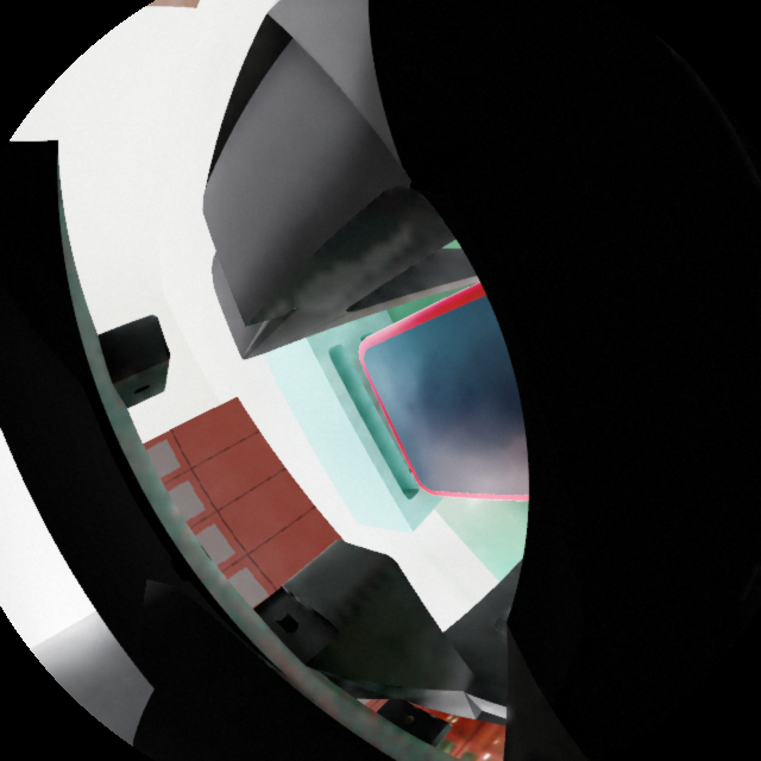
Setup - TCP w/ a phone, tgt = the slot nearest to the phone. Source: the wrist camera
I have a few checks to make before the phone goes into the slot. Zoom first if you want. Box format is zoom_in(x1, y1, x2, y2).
zoom_in(310, 230, 620, 540)
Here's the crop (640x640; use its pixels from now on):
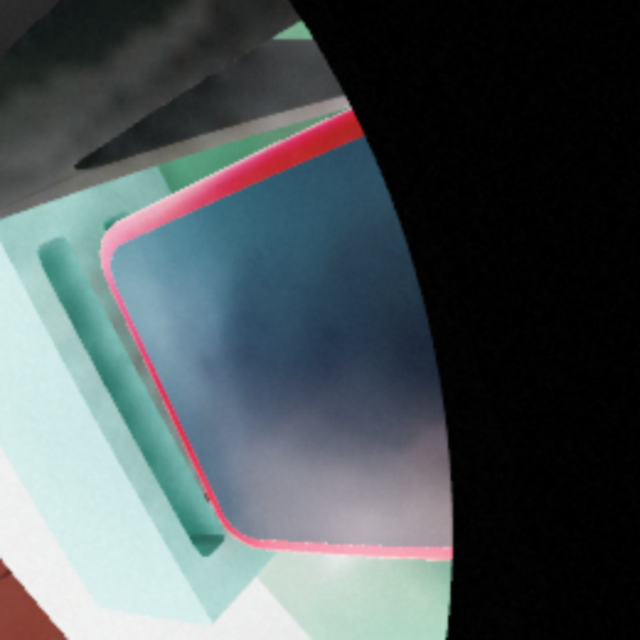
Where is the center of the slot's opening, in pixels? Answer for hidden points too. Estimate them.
x=134, y=403
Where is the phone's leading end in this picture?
x=172, y=397
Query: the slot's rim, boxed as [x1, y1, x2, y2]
[42, 240, 221, 555]
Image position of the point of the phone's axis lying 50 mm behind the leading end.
x=354, y=370
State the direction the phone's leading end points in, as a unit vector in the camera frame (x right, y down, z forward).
[-0.62, 0.19, 0.76]
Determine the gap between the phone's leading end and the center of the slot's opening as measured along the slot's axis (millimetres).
5.0 mm
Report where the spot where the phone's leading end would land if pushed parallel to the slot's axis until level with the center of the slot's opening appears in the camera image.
x=158, y=401
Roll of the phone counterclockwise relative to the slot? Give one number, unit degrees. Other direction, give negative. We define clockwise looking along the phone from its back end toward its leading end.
0
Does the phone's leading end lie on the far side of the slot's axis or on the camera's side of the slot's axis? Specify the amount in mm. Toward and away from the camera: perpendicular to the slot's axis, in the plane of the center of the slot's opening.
far side, 7.2 mm
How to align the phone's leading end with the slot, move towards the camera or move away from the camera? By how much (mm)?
towards, 7.2 mm
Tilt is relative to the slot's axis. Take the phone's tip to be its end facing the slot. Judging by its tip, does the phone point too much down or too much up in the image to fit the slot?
up
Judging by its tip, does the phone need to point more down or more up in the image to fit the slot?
down
